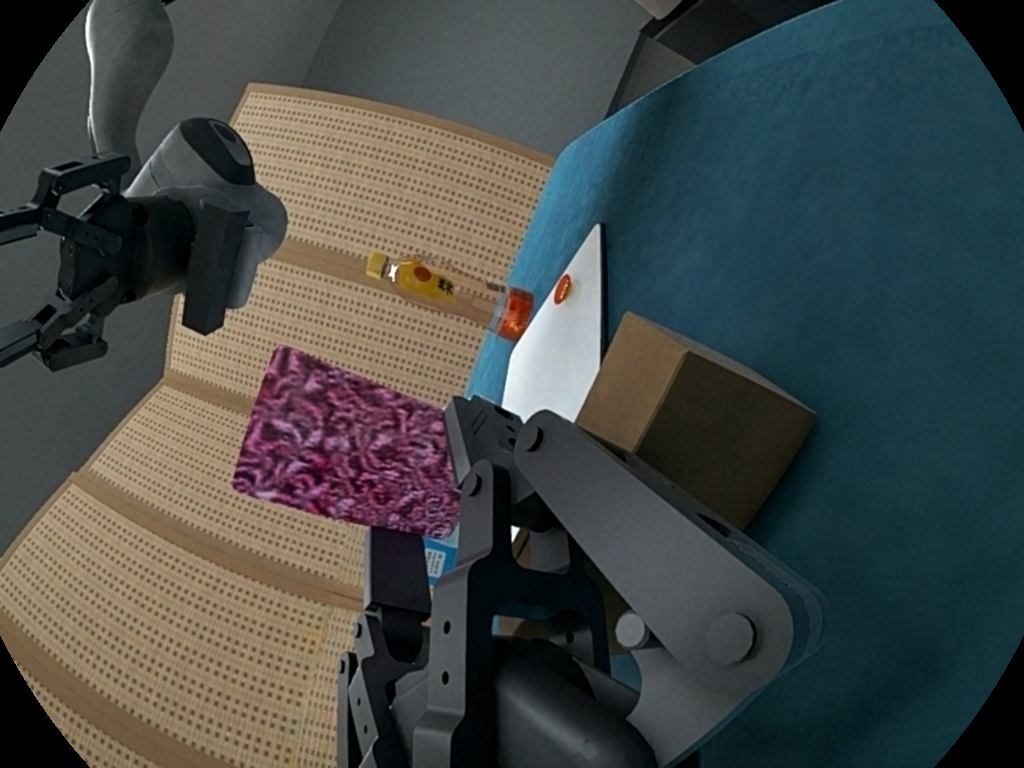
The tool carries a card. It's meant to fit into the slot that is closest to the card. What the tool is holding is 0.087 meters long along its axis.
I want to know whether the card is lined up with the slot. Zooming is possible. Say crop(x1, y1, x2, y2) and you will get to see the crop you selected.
crop(160, 188, 740, 768)
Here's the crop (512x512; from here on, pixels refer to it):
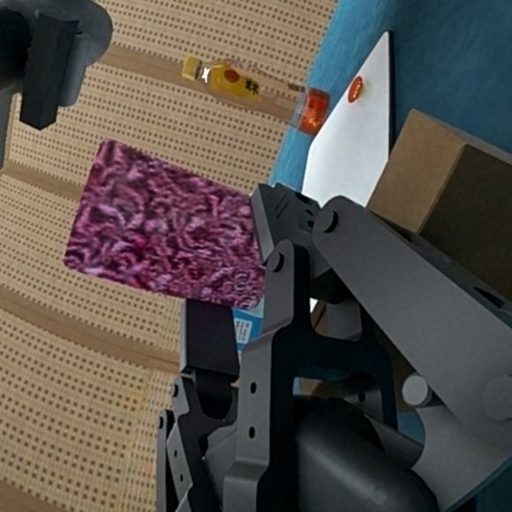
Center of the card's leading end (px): (284, 269)
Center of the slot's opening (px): (336, 286)
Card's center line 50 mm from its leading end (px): (175, 239)
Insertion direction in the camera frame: [0.93, 0.29, 0.22]
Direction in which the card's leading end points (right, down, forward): [0.75, 0.35, 0.57]
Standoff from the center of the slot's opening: 14 mm
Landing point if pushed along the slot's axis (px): (314, 276)
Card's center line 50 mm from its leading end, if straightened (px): (170, 237)
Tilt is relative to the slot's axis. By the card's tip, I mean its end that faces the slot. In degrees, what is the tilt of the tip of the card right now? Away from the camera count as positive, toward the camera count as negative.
+23°
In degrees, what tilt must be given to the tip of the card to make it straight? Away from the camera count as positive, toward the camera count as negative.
-23°
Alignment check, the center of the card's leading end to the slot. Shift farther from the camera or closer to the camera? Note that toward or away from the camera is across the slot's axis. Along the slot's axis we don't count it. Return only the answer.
Closer
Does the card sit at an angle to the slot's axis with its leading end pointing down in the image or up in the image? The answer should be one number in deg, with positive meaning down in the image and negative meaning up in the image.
-1
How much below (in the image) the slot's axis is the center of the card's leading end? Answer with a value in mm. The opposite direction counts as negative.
-2
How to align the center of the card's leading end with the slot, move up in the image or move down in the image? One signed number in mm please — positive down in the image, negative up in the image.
2
